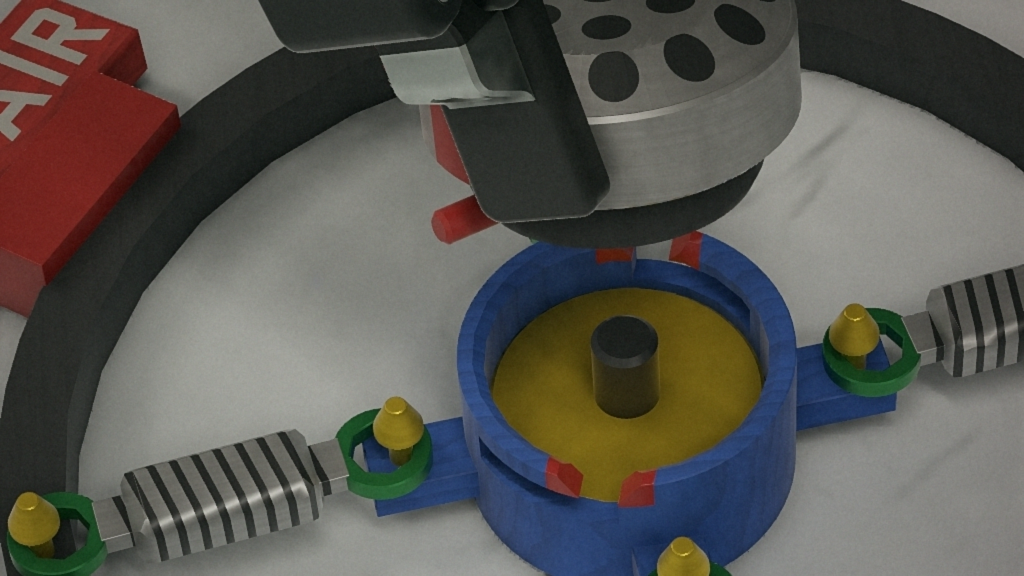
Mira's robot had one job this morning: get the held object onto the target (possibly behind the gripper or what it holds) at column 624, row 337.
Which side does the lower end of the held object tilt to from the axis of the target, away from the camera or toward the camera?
toward

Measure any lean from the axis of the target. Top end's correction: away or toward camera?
toward

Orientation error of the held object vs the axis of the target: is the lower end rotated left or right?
right

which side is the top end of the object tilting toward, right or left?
left
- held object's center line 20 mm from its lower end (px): [607, 71]
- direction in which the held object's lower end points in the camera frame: [0.09, 0.84, 0.54]
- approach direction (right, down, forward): [0.06, 0.63, 0.77]
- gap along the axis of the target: 43.8 mm
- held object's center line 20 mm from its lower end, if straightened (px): [613, 94]
